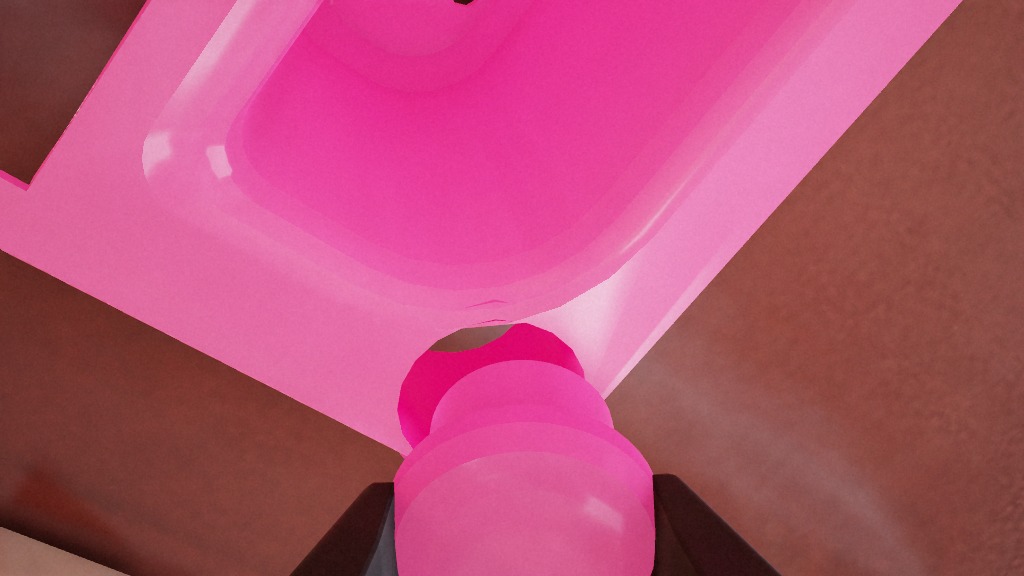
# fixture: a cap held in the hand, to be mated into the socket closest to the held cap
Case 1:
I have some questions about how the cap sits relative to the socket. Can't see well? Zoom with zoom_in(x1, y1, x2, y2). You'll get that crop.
zoom_in(370, 216, 730, 576)
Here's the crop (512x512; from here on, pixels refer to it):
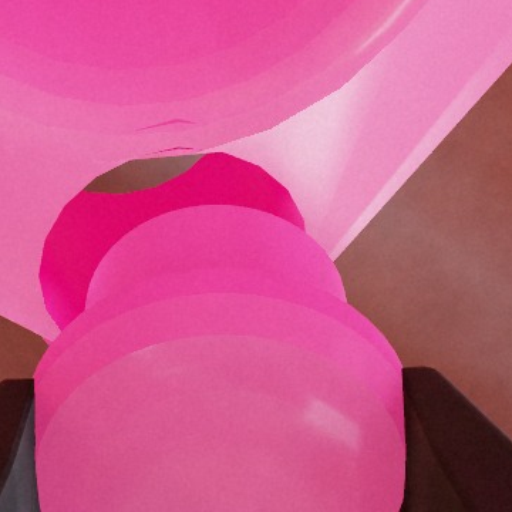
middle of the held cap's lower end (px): (215, 313)
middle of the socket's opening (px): (175, 263)
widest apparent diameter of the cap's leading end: 261 px
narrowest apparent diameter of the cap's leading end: 209 px
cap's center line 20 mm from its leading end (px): (220, 482)
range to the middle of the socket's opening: 13.4 cm
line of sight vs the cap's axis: 37.4°
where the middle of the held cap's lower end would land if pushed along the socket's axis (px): (197, 262)
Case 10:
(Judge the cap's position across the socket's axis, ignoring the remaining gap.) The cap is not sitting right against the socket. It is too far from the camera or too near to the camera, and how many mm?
Too far from the camera, by 0.7 mm.
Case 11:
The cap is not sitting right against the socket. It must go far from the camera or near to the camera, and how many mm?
Near to the camera, by 0.7 mm.
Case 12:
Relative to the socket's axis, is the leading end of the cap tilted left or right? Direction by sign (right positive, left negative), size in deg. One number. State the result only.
+10.7
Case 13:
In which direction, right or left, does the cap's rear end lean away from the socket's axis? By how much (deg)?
left, 10.7°
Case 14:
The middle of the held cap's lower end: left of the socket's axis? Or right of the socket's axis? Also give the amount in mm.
right, 1.9 mm
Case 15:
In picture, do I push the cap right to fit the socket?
No
